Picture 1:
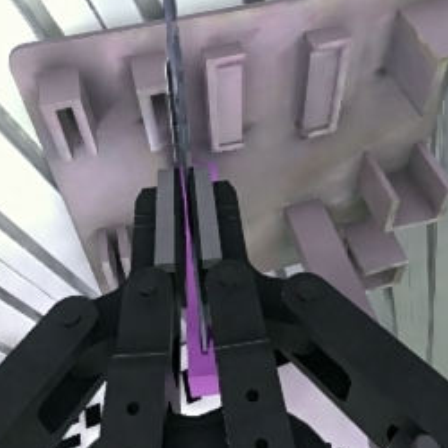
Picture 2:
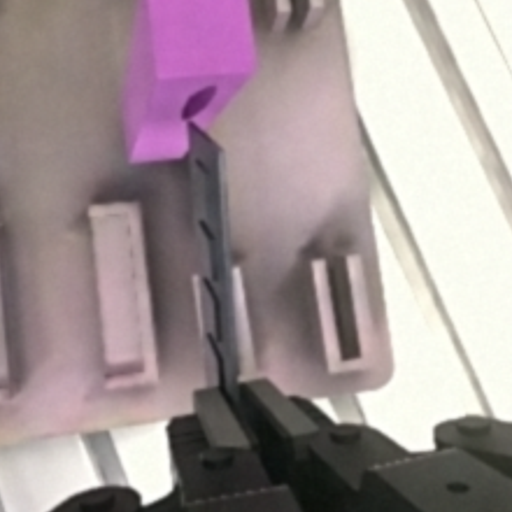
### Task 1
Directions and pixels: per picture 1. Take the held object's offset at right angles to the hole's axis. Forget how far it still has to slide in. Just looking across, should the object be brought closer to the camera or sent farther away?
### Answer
farther away
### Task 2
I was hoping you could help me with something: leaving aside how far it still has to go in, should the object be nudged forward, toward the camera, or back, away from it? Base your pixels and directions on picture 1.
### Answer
back
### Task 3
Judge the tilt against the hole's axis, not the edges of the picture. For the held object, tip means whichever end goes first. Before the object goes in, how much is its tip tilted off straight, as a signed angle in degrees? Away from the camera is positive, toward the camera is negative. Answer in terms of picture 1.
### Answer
-22°
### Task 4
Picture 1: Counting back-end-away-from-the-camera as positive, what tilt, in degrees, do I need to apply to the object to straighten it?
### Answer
-22 degrees
